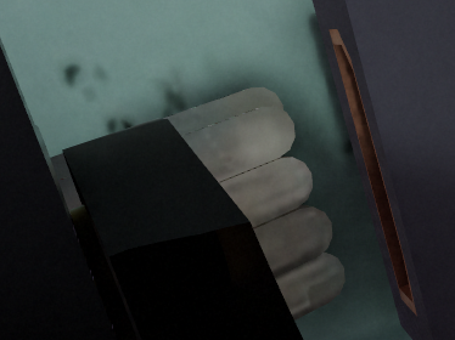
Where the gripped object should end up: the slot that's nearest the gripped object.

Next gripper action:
Swing the gripped object's tail end 4 deg toward the top of the picture and 11 deg away from the viewer, pivoting on its leading end. Turn it 7 deg clockwise, as seen from its tail end. Shift the gripped object 0.2 cm toward the bottom of the picture and 1.5 cm toward the viewer. Then push it straight in.
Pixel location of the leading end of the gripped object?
(314, 187)
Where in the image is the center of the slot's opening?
(375, 177)
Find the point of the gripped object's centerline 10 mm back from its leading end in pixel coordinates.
(269, 206)
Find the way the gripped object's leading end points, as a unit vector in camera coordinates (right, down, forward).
[0.87, -0.34, 0.36]
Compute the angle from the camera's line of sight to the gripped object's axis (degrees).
70
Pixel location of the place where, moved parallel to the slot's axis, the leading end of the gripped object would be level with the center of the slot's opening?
(352, 173)
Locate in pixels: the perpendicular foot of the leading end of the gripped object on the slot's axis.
(331, 192)
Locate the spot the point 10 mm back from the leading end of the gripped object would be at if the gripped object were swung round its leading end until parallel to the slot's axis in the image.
(266, 204)
